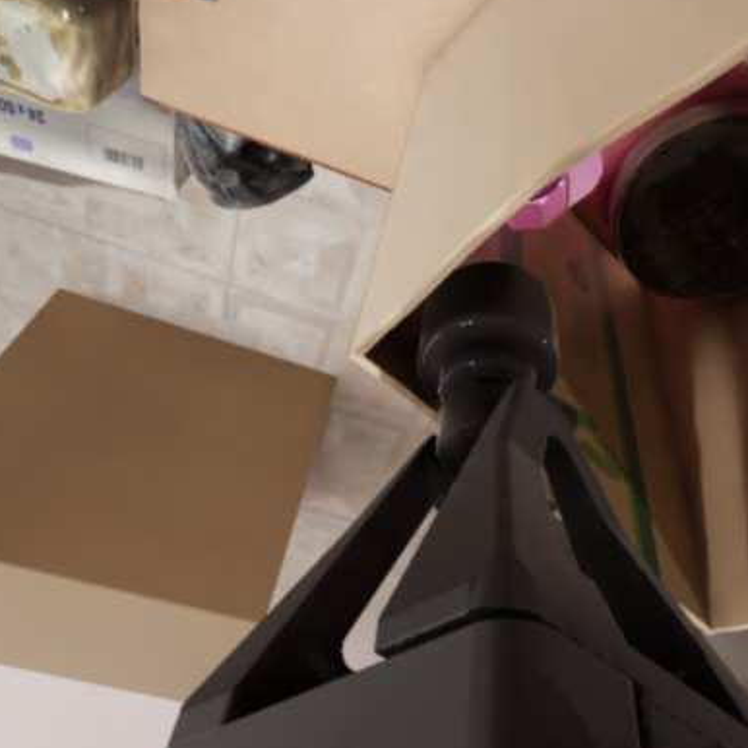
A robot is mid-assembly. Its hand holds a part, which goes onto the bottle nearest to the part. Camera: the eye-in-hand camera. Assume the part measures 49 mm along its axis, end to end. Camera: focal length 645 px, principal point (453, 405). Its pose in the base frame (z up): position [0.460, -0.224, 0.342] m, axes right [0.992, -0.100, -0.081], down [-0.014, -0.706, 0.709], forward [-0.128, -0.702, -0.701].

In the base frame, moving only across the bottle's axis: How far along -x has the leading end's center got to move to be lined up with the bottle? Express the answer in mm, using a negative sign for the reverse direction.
-10.3
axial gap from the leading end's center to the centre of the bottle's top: 65.5 mm
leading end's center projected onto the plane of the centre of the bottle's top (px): (497, 200)
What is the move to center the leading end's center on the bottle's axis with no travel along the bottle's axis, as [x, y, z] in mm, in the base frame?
[10.3, 0.9, 0.0]
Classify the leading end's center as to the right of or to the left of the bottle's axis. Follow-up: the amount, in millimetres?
10.2 mm left
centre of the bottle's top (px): (527, 196)
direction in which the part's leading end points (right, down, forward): [0.06, -0.71, 0.70]
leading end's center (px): (489, 317)
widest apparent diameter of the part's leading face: 130 px
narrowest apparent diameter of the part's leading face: 104 px
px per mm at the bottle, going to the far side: 2.8
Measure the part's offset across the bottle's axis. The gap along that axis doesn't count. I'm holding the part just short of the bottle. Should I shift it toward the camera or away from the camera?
I should shift it toward the camera.
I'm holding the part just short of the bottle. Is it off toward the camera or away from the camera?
It's off away from the camera.
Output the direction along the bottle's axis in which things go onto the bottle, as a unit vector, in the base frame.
[0.00, 0.00, -1.00]
